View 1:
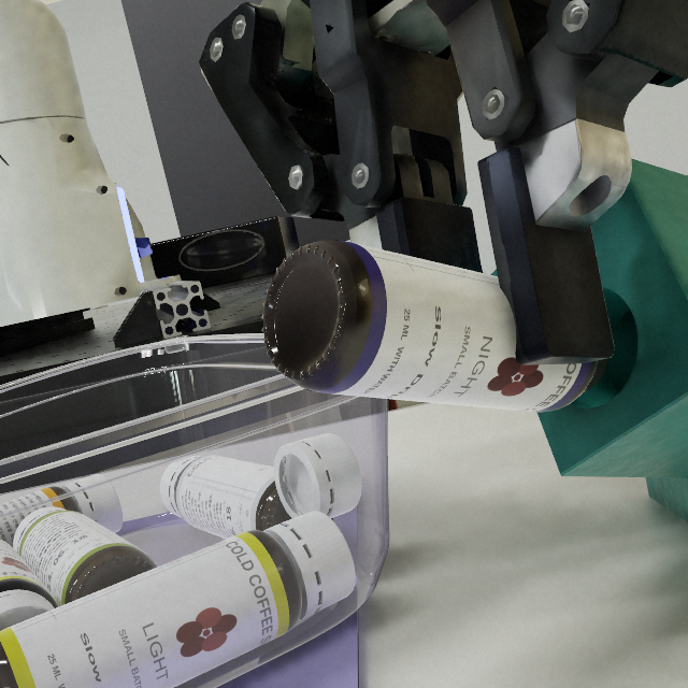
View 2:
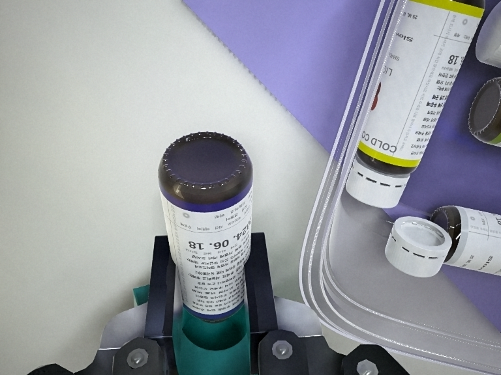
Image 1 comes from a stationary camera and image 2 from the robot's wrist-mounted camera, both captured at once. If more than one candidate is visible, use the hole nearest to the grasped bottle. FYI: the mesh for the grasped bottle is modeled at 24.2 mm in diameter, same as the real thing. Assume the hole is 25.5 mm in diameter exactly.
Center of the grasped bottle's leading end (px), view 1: (573, 355)
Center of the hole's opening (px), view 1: (587, 346)
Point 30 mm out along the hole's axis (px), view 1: (479, 332)
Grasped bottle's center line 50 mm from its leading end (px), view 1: (395, 327)
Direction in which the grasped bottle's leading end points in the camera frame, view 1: [0.76, 0.10, 0.64]
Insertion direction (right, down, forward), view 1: [0.83, 0.09, 0.55]
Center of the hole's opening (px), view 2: (215, 316)
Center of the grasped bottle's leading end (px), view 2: (214, 302)
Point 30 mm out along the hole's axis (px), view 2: (223, 270)
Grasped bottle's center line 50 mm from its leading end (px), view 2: (208, 210)
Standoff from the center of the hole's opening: 5.3 mm
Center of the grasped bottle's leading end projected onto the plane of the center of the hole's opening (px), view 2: (213, 310)
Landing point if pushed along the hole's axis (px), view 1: (591, 357)
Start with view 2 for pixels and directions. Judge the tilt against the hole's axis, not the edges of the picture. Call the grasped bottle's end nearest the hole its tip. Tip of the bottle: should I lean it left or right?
Left.
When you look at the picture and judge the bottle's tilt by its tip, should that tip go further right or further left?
The tip should go further left.
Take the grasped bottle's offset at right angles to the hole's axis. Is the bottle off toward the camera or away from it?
away
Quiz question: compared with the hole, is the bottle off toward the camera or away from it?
Away from it
